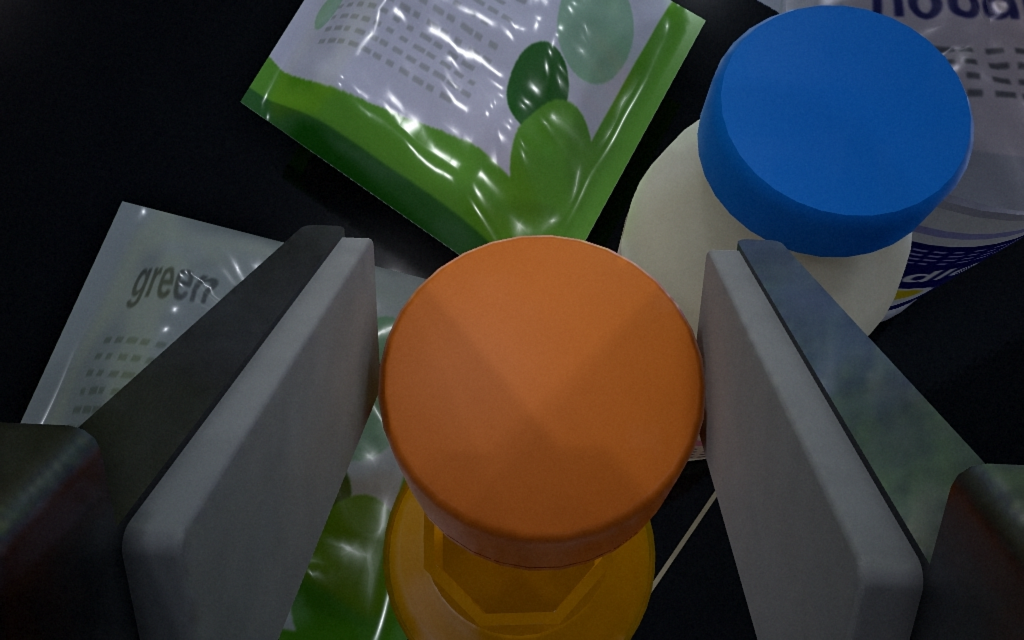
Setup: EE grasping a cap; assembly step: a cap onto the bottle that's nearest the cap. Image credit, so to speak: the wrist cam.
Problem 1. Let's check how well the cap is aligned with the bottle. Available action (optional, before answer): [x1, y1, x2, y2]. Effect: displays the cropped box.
[200, 140, 700, 640]
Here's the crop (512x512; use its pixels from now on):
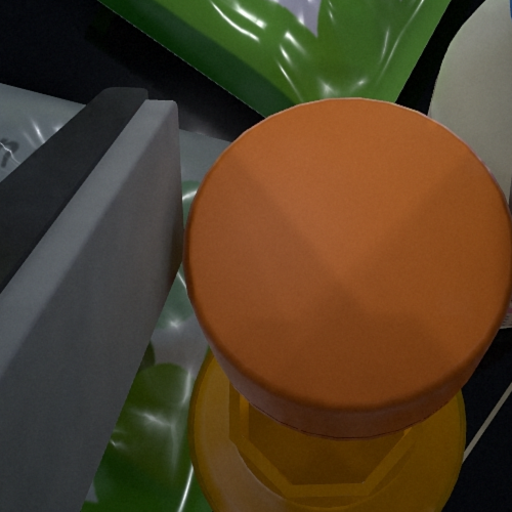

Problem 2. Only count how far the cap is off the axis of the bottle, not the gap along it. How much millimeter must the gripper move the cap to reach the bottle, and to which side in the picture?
2.7 mm to the left

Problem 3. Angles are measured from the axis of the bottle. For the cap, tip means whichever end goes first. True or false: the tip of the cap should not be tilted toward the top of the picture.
False

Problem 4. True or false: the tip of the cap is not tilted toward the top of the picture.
True

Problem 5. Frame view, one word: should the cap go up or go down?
down

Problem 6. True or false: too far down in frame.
False

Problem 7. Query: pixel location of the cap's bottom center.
(347, 293)

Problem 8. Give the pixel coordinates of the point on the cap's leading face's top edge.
(345, 163)

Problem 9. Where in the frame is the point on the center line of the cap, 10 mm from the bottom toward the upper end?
(348, 265)

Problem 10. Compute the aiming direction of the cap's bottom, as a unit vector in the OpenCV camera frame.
[0.02, 0.40, 0.92]

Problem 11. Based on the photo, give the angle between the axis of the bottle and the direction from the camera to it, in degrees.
6

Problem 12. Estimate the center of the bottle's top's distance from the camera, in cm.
11.8 cm

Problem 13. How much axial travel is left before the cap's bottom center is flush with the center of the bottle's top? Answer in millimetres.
Unclear from nearly end-on: probably 13 to 26 mm. A look from the side would help.

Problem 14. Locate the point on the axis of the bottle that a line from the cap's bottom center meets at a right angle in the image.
(322, 373)
